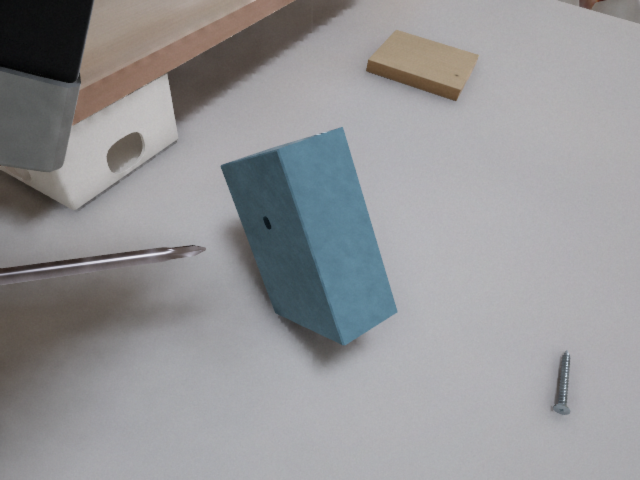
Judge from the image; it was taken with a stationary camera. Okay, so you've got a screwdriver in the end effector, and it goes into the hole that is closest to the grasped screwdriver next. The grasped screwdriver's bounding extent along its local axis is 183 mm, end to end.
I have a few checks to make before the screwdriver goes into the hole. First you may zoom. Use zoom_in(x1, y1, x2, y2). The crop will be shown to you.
zoom_in(90, 120, 330, 360)
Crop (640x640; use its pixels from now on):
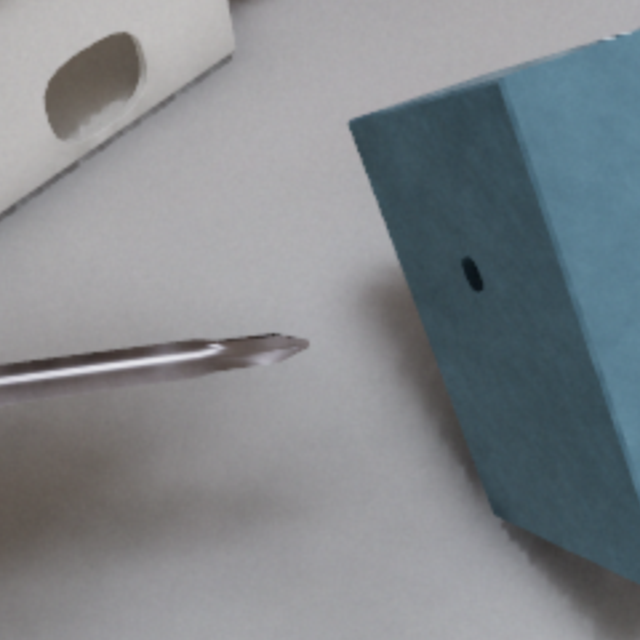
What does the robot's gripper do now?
Swing the screwdriver's tail end 15.4° toward the bottom of the picture and 4.0° to the near side, pivoting on its leading end. Shift the screwdriver 5.6 mm to the far side. Then push it straight in.
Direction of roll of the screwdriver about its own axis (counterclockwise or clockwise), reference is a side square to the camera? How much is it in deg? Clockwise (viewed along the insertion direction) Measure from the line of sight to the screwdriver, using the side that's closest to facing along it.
Can't tell exactly from this view: somewhere between 24.0° clockwise and 12.0° counterclockwise. I'd look again from closer, or from another side.
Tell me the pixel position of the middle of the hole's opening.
[472, 274]
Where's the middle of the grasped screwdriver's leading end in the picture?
[308, 343]
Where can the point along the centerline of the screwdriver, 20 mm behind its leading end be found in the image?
[147, 365]
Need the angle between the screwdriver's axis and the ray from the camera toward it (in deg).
81.2°
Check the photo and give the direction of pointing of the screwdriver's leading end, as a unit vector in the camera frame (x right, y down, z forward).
[0.91, -0.13, 0.40]
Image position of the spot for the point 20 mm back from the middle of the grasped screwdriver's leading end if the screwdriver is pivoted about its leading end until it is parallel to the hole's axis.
[160, 406]
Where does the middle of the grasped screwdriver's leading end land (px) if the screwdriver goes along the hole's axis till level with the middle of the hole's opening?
[485, 267]
